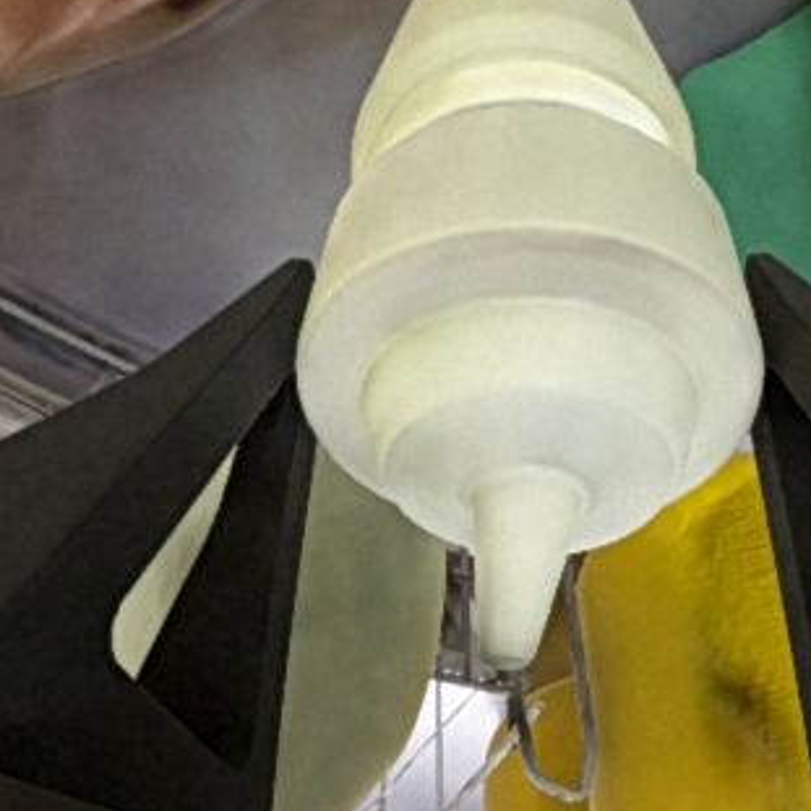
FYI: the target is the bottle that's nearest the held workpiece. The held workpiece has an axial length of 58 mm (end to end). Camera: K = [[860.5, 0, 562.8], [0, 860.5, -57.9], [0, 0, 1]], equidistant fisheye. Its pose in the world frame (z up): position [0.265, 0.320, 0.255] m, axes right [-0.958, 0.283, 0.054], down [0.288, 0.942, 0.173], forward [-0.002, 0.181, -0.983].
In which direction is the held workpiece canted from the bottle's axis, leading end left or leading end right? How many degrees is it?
1.5° right
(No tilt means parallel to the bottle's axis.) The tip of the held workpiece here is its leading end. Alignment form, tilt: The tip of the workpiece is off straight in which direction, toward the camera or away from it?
The tip is off straight by 7.3° toward the camera.
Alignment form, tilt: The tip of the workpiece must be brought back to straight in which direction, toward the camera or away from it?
The tip must be brought back 7.3° away from the camera.
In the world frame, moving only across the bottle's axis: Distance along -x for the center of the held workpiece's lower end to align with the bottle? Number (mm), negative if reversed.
-0.4
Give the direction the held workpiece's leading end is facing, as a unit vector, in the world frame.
[-0.06, -0.11, -0.99]
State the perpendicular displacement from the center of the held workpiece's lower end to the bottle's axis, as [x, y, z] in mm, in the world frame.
[0.4, -0.3, 0.0]
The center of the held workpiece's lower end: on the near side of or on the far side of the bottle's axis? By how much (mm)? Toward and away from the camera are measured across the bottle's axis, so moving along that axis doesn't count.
0.1 mm to the far side
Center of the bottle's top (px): (526, 263)
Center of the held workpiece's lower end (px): (530, 280)
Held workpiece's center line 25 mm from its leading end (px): (529, 420)
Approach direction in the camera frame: [-0.05, -0.17, 0.98]
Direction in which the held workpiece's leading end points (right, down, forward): [-0.03, -0.30, 0.95]
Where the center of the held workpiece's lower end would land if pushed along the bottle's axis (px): (529, 263)
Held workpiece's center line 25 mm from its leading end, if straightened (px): (534, 400)
